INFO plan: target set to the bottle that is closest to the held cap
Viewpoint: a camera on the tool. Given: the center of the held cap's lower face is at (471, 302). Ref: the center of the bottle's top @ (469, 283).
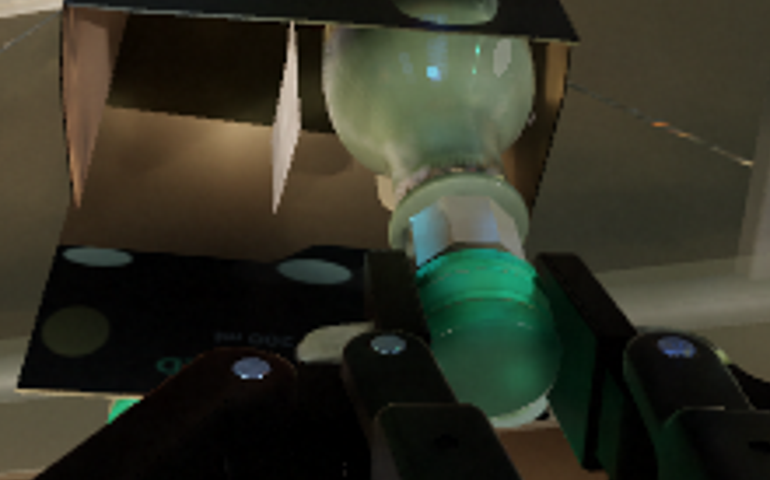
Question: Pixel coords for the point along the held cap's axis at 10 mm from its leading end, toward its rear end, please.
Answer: (479, 344)
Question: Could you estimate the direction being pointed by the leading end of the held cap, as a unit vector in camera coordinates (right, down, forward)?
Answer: [-0.01, -0.65, 0.76]
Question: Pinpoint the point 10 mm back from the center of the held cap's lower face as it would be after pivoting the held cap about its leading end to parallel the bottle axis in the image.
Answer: (479, 343)
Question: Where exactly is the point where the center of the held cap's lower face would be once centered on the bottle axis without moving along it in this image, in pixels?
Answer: (472, 295)
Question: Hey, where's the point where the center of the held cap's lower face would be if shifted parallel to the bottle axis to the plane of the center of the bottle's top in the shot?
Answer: (468, 290)
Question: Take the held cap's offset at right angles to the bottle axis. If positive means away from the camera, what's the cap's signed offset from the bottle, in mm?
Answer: +1.7 mm
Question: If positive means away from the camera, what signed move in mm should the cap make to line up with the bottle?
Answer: -1.7 mm
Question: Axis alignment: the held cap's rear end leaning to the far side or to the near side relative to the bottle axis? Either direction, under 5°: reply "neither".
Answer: neither
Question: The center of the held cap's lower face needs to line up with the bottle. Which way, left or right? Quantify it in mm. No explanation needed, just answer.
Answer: 0.4 mm right
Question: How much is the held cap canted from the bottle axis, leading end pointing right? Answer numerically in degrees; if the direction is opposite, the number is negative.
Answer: 0
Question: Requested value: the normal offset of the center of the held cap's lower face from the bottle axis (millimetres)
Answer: 1.7
